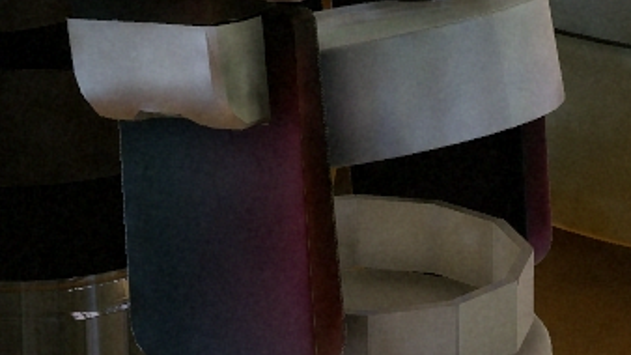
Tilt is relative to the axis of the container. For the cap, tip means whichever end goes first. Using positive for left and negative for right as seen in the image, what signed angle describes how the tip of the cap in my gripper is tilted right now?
-10.2°
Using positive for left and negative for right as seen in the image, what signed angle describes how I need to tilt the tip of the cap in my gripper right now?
10.2°
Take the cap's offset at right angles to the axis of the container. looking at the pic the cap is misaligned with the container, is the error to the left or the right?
to the right
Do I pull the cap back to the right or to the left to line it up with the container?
left
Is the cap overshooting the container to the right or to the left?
right
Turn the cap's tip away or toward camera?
away
